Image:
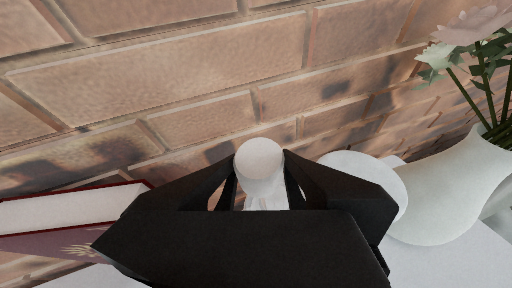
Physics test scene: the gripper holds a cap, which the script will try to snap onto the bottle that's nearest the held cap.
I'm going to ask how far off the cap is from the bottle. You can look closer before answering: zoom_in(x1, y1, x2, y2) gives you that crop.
zoom_in(210, 150, 310, 250)
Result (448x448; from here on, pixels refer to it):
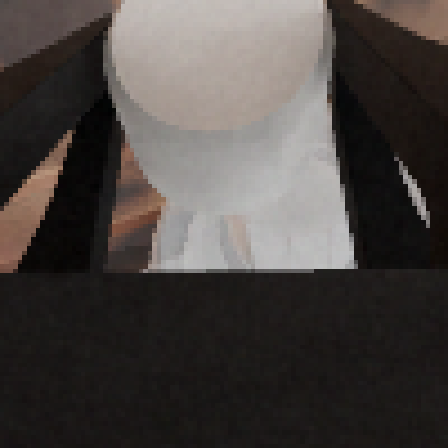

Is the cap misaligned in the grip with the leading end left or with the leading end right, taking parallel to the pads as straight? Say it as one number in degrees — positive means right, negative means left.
0

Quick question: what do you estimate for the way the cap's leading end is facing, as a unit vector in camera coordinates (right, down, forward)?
[0.08, 0.60, 0.79]

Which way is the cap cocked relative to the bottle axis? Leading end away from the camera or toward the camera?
Away

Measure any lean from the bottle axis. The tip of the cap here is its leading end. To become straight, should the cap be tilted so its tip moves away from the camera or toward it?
It should be tilted so its tip moves toward the camera.

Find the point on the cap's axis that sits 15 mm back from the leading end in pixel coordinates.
(221, 75)

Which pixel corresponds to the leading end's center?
(226, 113)

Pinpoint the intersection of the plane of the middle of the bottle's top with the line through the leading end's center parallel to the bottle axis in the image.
(236, 164)

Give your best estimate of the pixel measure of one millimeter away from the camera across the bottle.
4.5

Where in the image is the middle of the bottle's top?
(290, 161)

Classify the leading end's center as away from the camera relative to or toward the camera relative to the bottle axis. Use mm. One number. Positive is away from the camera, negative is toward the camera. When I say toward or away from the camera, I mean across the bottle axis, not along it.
0.7

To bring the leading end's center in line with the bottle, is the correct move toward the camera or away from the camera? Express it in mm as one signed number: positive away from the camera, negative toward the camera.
-0.7

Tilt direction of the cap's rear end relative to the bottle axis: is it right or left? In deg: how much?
Right, 2°

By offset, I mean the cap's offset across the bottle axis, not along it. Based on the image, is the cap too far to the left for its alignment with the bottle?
Yes
